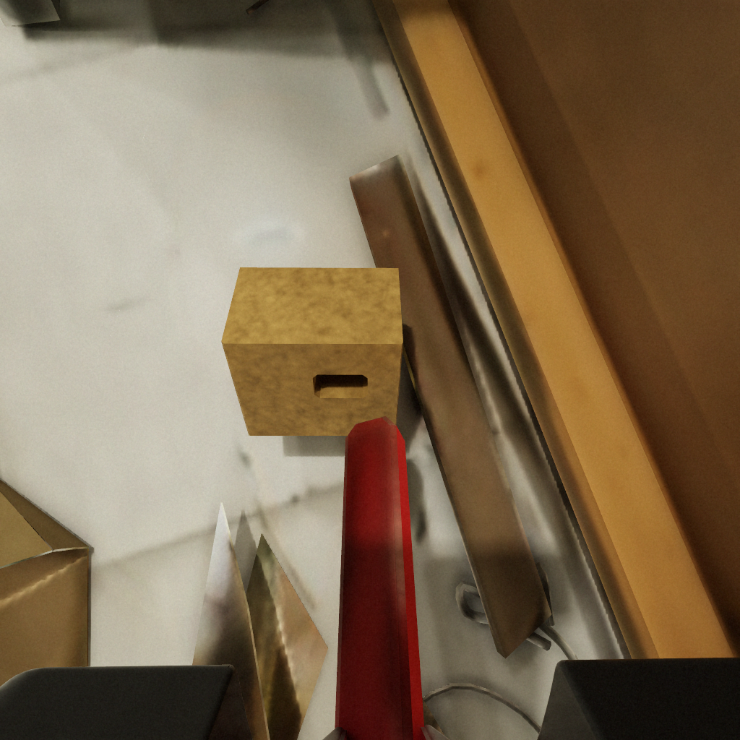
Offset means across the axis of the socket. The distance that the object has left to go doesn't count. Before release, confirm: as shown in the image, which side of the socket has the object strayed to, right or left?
Right
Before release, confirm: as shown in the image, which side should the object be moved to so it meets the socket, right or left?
Left
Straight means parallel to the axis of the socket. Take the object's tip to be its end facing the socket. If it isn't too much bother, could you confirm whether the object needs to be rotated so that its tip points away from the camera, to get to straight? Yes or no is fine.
No
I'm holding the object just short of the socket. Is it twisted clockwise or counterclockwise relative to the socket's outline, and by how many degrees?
Counterclockwise, 22 degrees.
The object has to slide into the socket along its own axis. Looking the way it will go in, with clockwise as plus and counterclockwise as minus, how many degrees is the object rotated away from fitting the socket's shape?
-22°
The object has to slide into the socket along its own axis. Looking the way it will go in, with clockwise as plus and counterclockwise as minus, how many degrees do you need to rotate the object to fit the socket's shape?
+22°
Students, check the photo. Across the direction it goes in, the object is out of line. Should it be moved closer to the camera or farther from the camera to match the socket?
Closer
